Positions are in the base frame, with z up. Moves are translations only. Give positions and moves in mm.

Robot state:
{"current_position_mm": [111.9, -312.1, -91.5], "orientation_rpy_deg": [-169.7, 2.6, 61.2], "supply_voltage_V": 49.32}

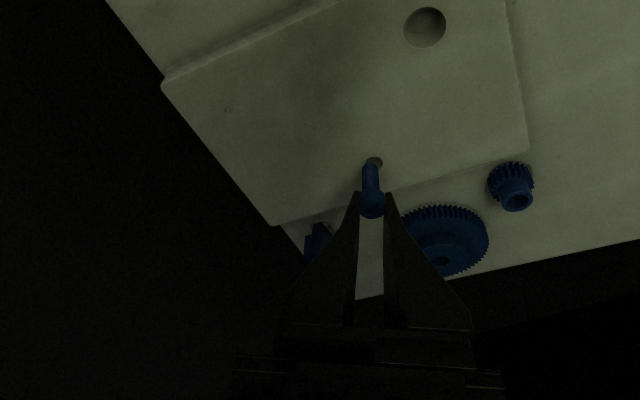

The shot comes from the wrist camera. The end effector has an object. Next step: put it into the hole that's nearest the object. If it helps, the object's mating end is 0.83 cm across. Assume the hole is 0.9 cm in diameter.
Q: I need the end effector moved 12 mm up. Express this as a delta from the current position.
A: [0.0, 0.0, 12.0]

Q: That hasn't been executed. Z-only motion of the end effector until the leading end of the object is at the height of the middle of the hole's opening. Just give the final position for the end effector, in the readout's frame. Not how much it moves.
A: [111.9, -312.1, -101.6]

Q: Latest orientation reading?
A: [-169.7, 2.6, 61.2]
